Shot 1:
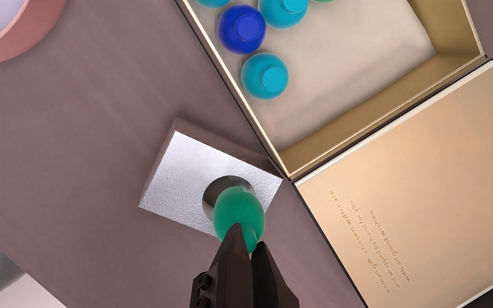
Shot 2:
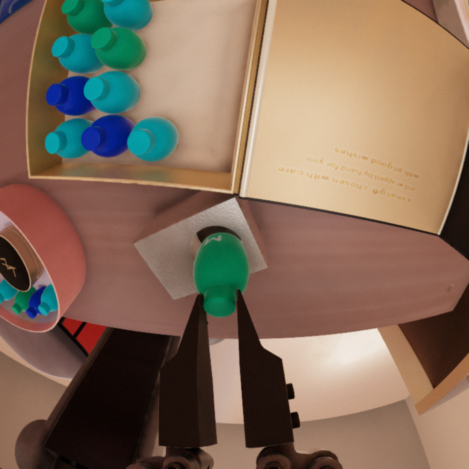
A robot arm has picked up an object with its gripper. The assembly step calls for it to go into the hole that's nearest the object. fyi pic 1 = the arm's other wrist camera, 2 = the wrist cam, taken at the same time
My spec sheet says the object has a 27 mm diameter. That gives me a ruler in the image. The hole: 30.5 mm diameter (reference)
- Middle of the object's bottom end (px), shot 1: (236, 204)
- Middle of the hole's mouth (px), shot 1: (229, 201)
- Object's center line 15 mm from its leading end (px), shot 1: (238, 217)
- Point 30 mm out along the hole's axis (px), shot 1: (236, 223)
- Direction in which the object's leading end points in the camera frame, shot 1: [-0.09, -0.32, 0.94]
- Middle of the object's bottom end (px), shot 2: (222, 249)
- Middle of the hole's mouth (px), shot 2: (216, 250)
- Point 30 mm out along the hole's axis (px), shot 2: (211, 284)
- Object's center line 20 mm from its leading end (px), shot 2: (221, 274)
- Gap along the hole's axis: 2 mm
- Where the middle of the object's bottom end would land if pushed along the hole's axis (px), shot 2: (222, 247)
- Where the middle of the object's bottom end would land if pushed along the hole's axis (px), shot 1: (236, 203)
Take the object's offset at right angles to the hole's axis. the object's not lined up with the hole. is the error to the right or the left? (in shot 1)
to the right
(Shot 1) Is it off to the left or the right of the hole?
right
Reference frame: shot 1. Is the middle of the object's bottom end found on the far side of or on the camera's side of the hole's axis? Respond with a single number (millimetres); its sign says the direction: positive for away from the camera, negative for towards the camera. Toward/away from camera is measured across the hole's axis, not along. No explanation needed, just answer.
2
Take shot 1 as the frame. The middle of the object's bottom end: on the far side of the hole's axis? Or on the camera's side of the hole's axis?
Far side
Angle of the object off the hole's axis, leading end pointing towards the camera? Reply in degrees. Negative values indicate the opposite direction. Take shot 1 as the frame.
3
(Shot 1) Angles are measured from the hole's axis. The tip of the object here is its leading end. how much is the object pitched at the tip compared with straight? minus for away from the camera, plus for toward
+3°
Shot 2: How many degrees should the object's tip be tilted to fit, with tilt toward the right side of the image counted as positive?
2°
